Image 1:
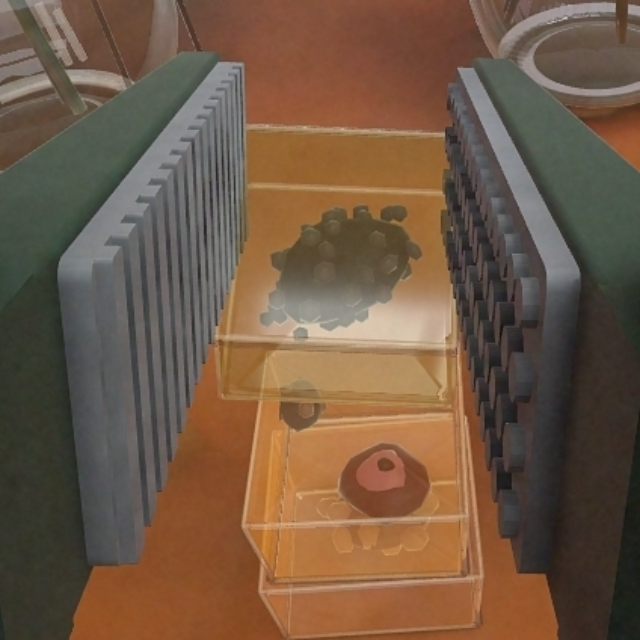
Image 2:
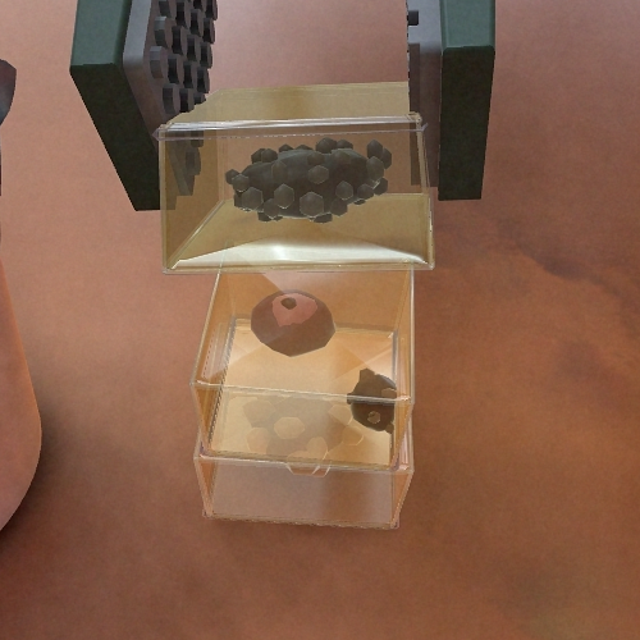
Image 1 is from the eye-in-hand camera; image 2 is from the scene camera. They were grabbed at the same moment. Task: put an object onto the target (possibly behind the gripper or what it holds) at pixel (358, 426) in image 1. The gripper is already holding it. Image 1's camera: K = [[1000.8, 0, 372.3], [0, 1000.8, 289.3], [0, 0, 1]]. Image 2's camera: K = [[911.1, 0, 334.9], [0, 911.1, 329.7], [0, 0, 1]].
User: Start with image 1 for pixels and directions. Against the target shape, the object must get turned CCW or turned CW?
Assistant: CCW

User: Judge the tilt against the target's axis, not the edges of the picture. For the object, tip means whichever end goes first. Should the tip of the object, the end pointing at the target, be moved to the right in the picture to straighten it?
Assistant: Yes

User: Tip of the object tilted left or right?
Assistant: Left
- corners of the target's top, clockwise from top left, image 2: (224, 238), (415, 254), (416, 405), (186, 386)
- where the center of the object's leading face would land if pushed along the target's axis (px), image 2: (307, 346)
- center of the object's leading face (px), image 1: (343, 291)

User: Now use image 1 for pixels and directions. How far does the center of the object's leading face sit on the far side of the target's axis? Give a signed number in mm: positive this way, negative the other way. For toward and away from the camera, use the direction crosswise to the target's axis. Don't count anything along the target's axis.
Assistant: 7

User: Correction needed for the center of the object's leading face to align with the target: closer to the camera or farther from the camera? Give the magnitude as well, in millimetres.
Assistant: 7 mm closer
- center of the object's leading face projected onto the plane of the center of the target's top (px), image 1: (360, 389)
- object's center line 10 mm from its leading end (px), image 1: (342, 253)
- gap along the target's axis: 19 mm
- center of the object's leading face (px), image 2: (312, 232)
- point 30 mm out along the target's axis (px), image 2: (321, 125)

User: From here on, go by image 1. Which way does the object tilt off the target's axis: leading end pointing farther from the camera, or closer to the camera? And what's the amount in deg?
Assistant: 21° farther

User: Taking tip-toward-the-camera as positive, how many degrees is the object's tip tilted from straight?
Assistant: -21 degrees
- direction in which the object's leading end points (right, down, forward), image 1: [-0.02, 0.46, 0.89]
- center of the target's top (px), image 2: (311, 314)

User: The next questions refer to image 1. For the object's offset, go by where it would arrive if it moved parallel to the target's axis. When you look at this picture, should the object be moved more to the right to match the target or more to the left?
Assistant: left

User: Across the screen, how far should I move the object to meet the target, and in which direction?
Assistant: 1 mm to the left
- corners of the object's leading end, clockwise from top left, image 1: (242, 184), (455, 193), (455, 410), (217, 400)
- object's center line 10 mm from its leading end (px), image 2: (307, 150)

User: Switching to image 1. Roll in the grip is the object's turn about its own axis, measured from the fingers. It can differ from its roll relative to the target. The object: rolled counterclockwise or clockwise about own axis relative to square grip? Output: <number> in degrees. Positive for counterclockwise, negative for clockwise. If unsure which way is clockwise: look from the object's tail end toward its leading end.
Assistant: -1
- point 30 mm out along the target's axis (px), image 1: (328, 262)

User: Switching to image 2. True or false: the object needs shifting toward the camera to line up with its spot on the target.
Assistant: False

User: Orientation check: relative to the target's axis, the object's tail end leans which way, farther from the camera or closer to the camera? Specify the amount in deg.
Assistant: 21° farther
